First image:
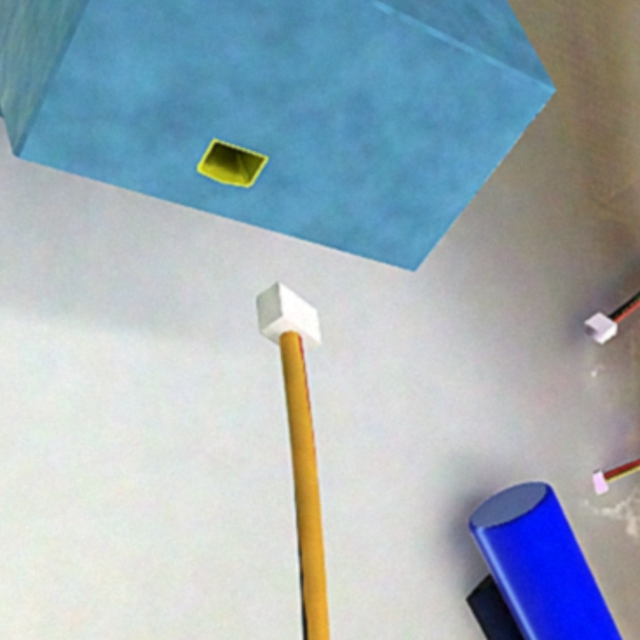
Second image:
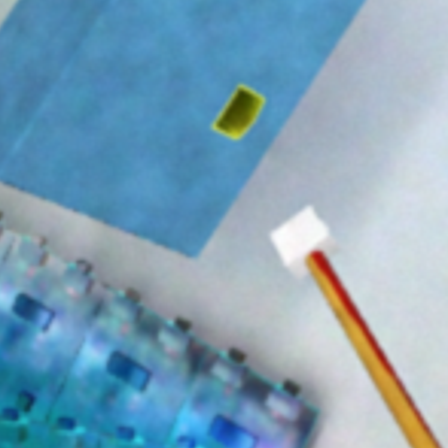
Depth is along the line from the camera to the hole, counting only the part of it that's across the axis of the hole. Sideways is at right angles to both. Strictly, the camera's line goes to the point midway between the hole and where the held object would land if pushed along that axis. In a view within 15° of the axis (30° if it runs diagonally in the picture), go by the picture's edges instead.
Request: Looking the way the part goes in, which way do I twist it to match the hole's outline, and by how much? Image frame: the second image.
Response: Counterclockwise, 19°
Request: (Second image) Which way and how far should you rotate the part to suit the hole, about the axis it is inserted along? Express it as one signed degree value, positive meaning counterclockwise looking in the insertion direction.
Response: +19°
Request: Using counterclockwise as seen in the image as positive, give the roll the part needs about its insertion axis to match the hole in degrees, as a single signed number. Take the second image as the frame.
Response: 19
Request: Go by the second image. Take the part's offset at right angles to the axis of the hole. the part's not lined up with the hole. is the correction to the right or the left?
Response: to the right
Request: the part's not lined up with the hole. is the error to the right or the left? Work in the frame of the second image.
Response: to the left
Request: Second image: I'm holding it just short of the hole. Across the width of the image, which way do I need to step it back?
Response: To the right.
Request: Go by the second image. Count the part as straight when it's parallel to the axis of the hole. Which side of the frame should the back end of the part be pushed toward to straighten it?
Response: Right
